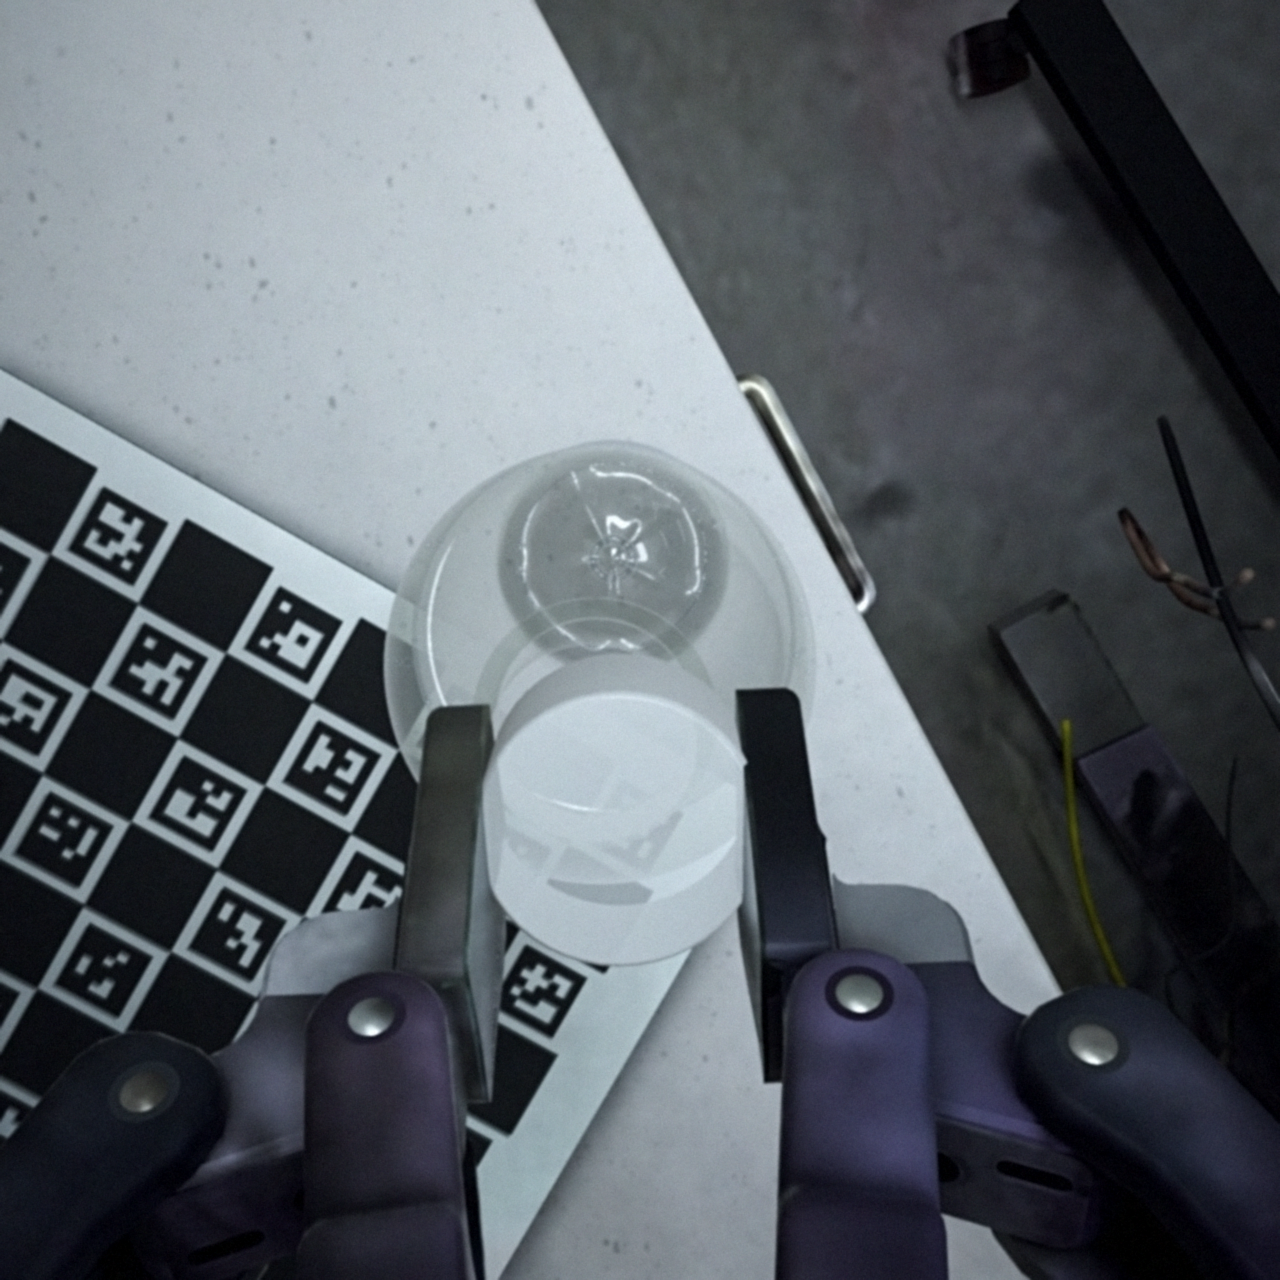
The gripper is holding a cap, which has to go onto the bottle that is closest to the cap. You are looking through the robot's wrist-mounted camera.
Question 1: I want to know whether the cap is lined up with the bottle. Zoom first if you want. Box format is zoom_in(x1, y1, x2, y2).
zoom_in(390, 390, 960, 960)
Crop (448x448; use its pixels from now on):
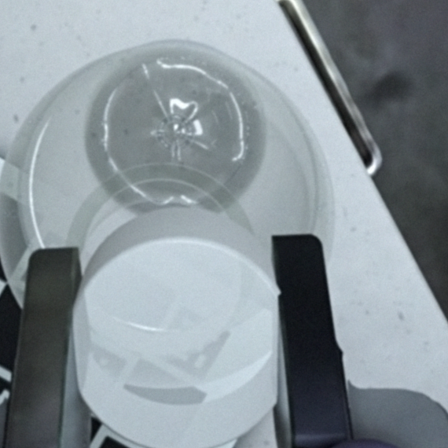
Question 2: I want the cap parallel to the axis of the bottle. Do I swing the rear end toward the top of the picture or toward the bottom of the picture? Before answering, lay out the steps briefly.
Leading end at (181, 307)
10 mm back along its center line: (180, 329)
If it were straight, that would be at (180, 324)
The difference has a component of 5.1 px toward the bottom of the picture
At about 7.22 px/mm, that's 5.1 / 7.22 = 0.7 mm
Its rear end leans asin(0.7 / 10) = 4° that way, so its leading end points toward the top of the picture
Final answer: up
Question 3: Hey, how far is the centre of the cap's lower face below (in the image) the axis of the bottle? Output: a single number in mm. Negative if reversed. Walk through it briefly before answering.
Leading end at (181, 307), bottle at (160, 260)
Gap along the axis ≈ 32.7 mm
Pushed straight on, it lands at (181, 264)
Its miss has a component of 3.7 px toward the bottom of the picture
Scale that way ≈ 5.78 px/mm
Offset = 3.7 / 5.78 = 0.6 mm
Final answer: 0.6
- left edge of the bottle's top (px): (63, 260)
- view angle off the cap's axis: 17 deg
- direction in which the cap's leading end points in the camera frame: [-0.01, -0.20, 0.98]
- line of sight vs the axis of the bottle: 11 deg
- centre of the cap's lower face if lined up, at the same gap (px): (156, 303)
